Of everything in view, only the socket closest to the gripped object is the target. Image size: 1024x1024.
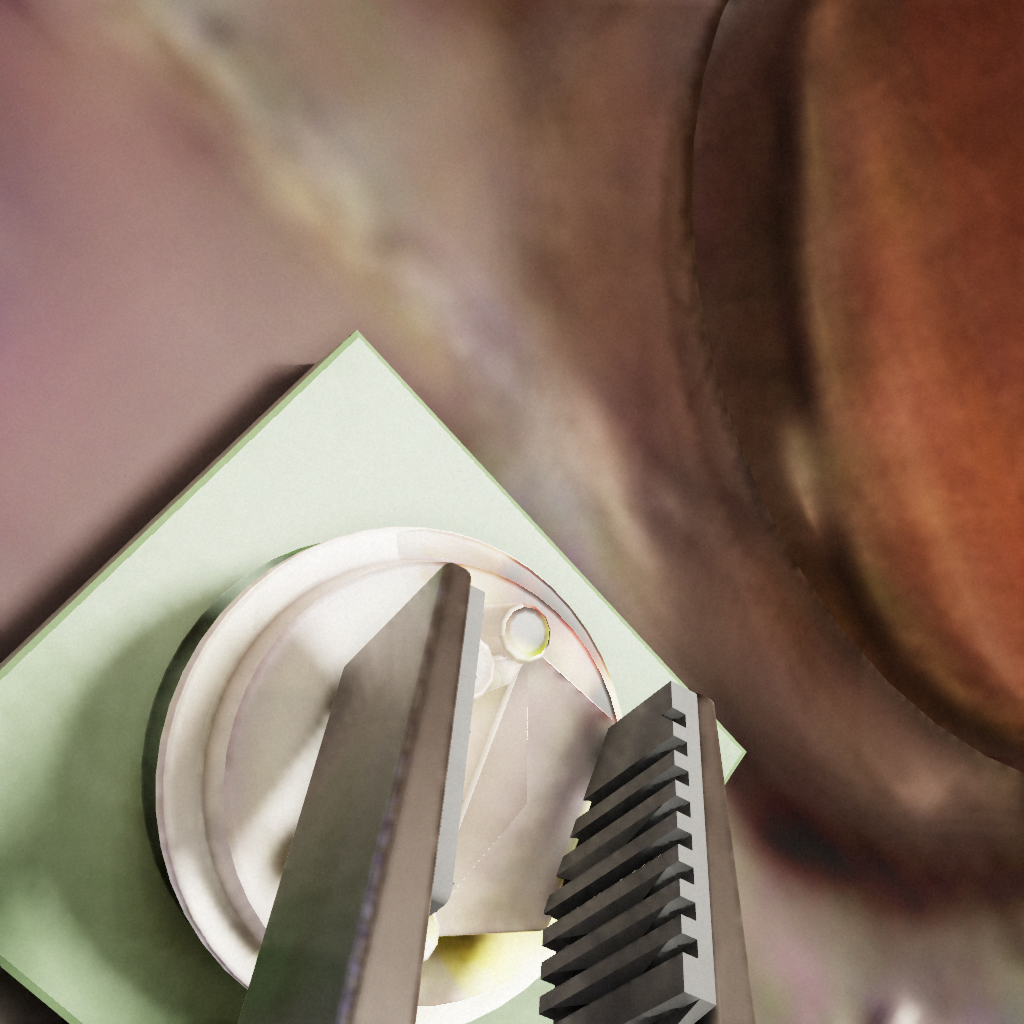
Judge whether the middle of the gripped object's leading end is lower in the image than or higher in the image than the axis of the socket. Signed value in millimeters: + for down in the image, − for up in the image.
1.0

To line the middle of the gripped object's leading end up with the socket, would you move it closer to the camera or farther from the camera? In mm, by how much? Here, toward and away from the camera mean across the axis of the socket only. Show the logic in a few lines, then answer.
Leading end at [404, 772], socket at [374, 762]
Gap along the axis ≈ 22.5 mm
Pushed straight in, it lands at [349, 766]
Its miss has a component of 24.6 px closer to the camera
Scale that way ≈ 6.07 px/mm
Offset = 24.6 / 6.07 = 4.1 mm
Answer: 4.1 mm farther
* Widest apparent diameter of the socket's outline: 466 px
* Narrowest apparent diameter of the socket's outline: 426 px
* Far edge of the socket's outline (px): [569, 783]
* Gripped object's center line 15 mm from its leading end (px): [449, 778]
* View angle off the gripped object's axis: 22°
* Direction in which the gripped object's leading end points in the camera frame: [-0.46, 0.14, 0.88]
